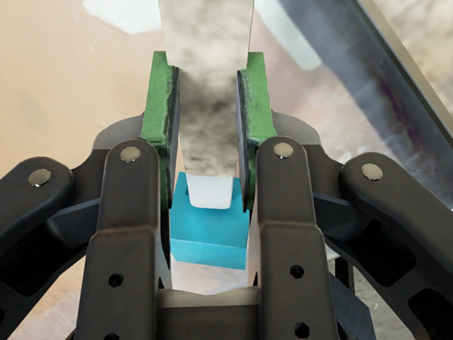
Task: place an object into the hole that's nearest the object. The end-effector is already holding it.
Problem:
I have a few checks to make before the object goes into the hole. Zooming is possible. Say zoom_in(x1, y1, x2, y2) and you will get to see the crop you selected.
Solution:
zoom_in(150, 110, 290, 250)
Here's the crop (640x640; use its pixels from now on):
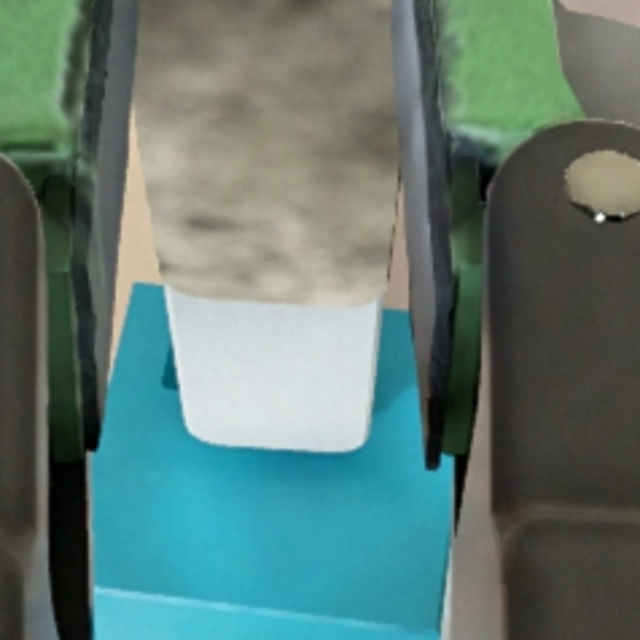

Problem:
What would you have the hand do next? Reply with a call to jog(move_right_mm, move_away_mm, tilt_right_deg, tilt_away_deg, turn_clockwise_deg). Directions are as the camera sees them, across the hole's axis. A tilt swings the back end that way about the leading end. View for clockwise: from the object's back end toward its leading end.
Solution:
jog(-2.1, 10.5, -3, 2, 5)

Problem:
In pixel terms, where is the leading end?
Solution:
[279, 421]

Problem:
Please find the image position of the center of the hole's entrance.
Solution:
[253, 368]

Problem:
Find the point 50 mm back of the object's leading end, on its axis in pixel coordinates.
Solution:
[275, 220]

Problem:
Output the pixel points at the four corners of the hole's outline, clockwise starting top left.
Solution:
[173, 329], [345, 348], [336, 408], [160, 388]

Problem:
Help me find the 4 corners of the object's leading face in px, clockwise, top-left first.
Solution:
[205, 388], [358, 398], [355, 455], [198, 445]

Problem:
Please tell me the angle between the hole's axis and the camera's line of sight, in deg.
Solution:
27 degrees

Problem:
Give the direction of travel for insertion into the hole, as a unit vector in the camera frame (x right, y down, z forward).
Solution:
[0.03, 0.50, 0.86]

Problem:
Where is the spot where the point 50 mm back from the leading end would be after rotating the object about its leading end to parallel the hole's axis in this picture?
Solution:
[243, 213]

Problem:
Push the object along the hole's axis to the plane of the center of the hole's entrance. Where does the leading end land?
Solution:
[281, 435]

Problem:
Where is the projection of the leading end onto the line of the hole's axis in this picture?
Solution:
[250, 353]
